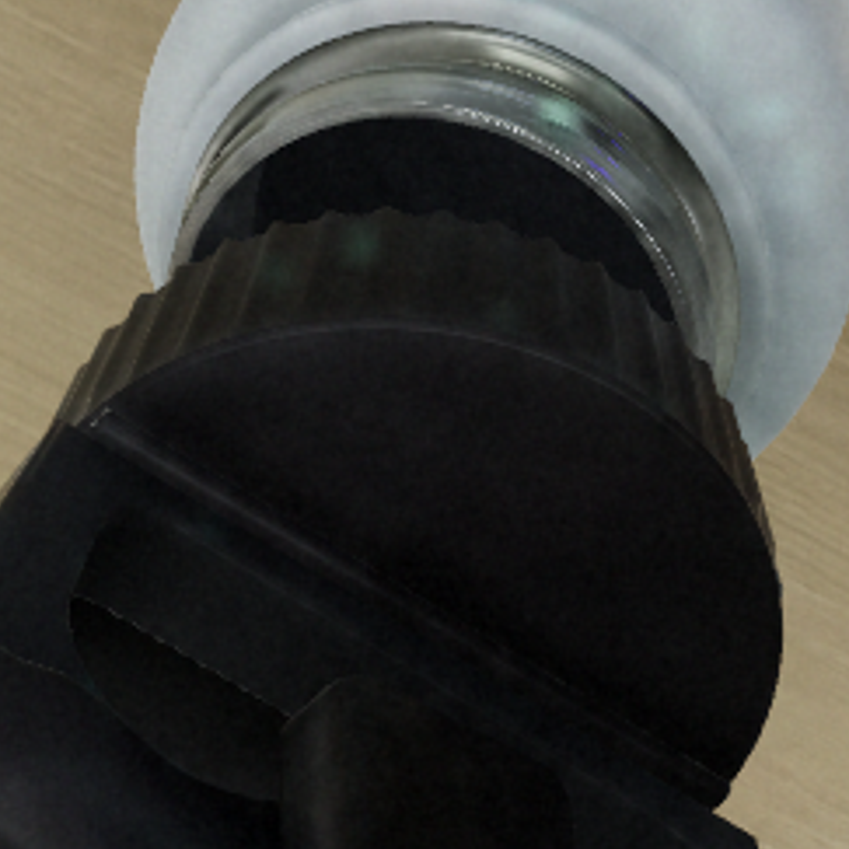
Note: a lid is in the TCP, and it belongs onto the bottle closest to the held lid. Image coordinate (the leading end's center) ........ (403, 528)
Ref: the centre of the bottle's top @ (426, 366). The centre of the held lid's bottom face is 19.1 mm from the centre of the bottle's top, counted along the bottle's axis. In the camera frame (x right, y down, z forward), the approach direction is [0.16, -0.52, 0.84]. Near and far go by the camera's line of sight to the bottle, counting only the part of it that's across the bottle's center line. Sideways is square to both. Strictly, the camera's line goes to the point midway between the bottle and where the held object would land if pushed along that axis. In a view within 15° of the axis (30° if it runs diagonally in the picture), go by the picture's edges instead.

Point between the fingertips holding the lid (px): (330, 833)
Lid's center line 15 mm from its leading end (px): (396, 625)
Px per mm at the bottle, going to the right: 9.6
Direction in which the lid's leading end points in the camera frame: [-0.03, -0.55, 0.83]
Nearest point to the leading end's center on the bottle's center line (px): (382, 460)
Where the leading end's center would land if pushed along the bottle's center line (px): (444, 429)
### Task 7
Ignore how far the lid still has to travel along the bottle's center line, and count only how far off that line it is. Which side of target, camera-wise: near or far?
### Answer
Far.
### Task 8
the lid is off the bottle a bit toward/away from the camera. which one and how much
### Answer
away, 6.2 mm
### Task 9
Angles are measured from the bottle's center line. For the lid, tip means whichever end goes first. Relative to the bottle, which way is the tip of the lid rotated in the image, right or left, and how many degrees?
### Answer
Left, 11 degrees
